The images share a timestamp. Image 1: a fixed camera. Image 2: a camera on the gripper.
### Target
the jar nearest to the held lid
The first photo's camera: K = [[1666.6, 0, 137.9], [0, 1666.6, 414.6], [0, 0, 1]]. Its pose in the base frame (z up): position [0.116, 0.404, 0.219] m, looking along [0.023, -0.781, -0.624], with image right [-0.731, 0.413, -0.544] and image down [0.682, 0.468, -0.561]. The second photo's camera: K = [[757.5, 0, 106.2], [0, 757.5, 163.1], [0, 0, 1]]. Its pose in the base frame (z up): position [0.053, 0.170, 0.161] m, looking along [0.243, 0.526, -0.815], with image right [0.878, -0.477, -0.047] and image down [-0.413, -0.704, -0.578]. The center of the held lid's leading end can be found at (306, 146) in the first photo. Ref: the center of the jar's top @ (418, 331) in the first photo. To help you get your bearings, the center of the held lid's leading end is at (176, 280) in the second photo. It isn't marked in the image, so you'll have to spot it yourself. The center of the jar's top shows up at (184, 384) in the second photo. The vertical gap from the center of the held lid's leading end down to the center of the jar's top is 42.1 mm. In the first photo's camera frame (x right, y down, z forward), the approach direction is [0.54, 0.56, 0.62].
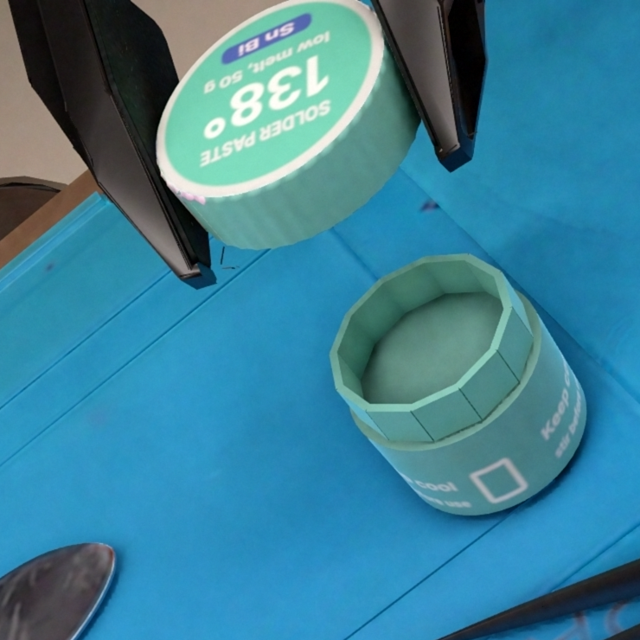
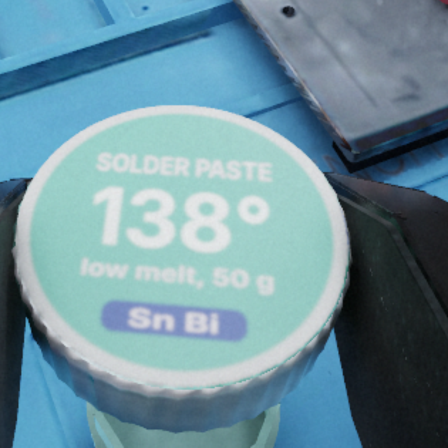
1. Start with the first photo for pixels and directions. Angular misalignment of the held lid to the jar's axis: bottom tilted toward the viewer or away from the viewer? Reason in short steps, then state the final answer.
If it were straight, the held lid would be seen about 55° from end-on
It's seen about 53° from end-on
Its top leans 55 - 53 = 2° toward the viewer, so its bottom points away from the viewer
=> away

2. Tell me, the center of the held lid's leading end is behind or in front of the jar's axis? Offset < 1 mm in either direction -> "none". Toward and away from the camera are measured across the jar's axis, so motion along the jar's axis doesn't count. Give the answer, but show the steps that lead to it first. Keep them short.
The first photo: bottom at (306, 146), jar at (418, 331)
The second photo: bottom at (176, 280), jar at (184, 384)
Let g be the gap along the axis, d the offset away from the first photo's camera, and s the offset to the right in the first photo
s ≈ 2.9 mm
In the first photo it looks 31.4 mm out along the axis: 0.74 g + 0.68 d = 31.4
In the second photo it looks 12.2 mm out along the axis: 0.33 g - 0.84 d - 0.43 s = 12.2
Solving: g = 42.0 mm, d = 0.5 mm
=> none
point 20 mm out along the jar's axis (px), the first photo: (361, 254)
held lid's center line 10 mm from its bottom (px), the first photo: (272, 102)
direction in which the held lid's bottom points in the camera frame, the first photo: [0.54, 0.53, 0.65]
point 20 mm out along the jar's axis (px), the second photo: (189, 338)
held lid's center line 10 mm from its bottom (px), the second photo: (179, 237)
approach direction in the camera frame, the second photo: [0.05, 0.58, 0.81]
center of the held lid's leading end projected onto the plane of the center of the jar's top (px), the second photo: (169, 392)
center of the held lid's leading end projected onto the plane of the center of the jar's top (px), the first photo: (431, 318)

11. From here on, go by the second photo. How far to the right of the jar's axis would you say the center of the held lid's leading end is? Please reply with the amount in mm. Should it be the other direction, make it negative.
-2.3

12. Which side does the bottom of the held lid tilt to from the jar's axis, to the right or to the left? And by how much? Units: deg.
0°
